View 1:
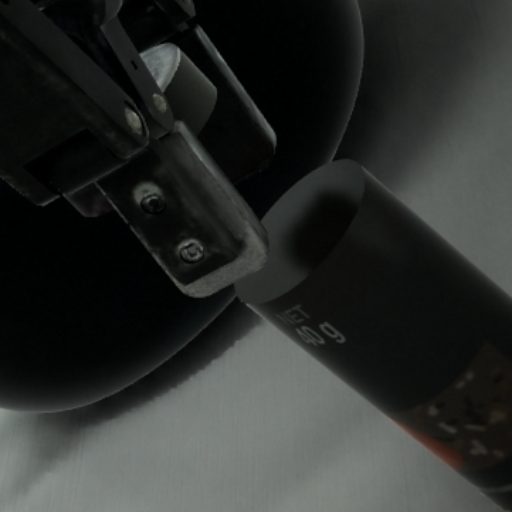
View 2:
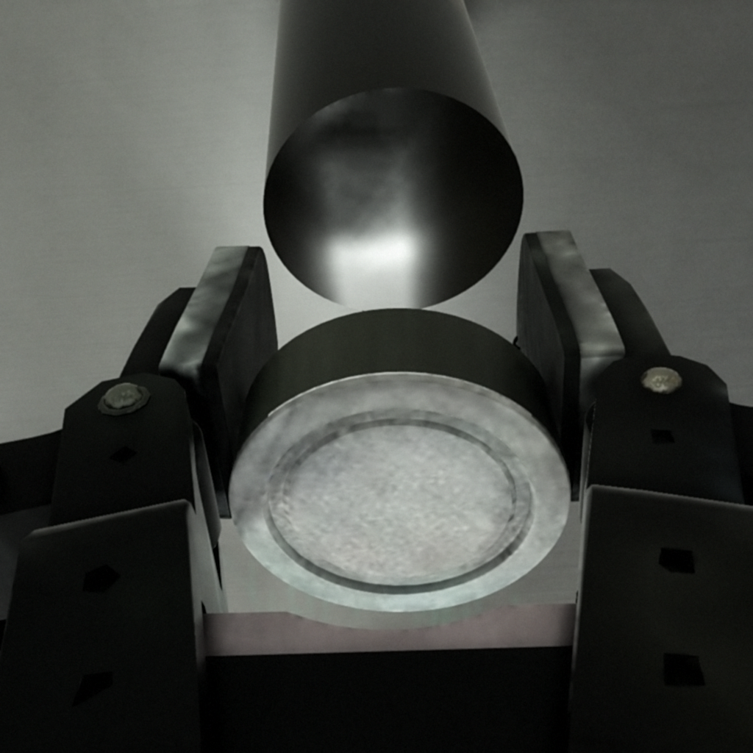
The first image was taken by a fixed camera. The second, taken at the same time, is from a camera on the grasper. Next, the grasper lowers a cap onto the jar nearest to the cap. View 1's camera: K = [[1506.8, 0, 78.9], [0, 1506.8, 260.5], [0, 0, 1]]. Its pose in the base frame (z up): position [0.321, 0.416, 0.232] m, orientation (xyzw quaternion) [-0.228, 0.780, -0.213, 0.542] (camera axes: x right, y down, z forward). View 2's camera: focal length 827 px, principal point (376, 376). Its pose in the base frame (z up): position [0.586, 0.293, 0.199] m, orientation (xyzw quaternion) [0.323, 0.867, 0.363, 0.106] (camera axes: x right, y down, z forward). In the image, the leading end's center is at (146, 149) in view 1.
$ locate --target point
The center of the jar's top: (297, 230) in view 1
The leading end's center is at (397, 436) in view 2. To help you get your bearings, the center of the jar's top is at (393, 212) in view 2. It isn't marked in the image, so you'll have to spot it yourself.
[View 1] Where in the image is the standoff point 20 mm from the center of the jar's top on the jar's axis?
(233, 177)
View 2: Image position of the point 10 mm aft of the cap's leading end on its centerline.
(398, 493)
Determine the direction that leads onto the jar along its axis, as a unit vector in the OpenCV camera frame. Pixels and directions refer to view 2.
[-0.05, -0.70, 0.71]
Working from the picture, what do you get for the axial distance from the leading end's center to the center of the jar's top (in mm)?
37.6 mm
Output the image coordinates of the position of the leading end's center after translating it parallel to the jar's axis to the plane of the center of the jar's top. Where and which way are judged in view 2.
(381, 262)
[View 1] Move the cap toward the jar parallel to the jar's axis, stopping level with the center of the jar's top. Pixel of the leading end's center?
(267, 248)
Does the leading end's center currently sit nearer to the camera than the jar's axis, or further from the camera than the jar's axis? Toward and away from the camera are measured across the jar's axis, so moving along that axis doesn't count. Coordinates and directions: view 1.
further
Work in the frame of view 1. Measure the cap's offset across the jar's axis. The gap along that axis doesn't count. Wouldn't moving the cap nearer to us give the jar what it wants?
Yes
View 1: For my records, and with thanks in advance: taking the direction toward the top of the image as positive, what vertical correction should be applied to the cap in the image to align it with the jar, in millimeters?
+7.4 mm
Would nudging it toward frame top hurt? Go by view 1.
No
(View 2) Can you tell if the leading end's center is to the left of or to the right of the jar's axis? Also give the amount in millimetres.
left, 2.8 mm
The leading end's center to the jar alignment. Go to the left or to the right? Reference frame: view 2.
right
